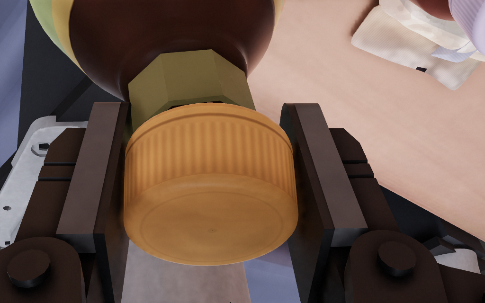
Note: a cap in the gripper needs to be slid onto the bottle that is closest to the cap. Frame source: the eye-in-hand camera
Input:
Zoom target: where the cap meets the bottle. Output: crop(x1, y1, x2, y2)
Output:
crop(80, 10, 340, 270)
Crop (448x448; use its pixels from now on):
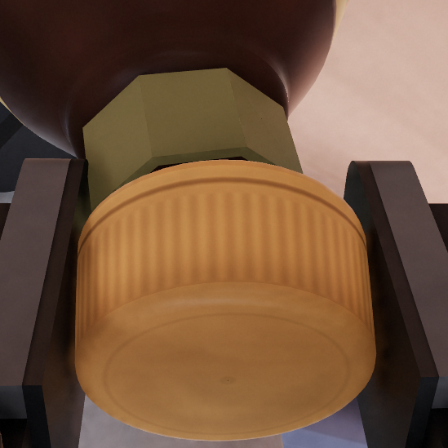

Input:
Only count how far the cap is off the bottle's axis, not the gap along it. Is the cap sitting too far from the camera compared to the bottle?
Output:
No

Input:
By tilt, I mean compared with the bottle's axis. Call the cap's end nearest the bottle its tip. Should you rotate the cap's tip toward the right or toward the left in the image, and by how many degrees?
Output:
Toward the left, 8°

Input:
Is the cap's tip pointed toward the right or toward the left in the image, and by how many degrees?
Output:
Toward the right, 8°
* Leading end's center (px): [223, 251]
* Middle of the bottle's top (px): [201, 225]
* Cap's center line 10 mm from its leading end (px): [225, 327]
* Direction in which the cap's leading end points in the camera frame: [-0.06, -0.79, 0.61]
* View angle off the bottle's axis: 51°
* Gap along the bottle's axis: 6.1 mm
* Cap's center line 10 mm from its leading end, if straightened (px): [239, 325]
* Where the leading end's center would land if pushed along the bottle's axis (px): [214, 210]
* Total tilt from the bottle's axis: 8°
